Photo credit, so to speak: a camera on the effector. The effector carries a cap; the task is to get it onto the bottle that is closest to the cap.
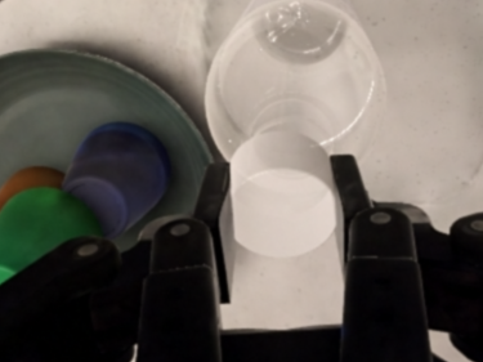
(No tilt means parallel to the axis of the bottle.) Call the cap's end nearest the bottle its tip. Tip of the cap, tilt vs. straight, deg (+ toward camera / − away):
12°
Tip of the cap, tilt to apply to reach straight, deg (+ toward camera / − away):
-12°
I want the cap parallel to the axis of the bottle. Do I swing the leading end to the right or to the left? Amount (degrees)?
Right, 5°
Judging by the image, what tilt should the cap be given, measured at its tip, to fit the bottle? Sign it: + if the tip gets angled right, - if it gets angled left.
5°
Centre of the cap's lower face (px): (280, 175)
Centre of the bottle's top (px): (291, 143)
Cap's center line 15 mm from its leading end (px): (281, 209)
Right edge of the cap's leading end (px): (332, 178)
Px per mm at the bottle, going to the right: 3.1
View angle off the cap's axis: 36°
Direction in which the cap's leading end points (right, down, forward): [0.02, -0.49, 0.87]
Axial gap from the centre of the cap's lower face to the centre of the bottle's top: 2.69 cm
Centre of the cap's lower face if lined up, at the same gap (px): (289, 176)
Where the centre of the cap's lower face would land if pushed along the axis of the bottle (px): (283, 142)
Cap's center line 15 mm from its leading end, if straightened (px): (277, 198)
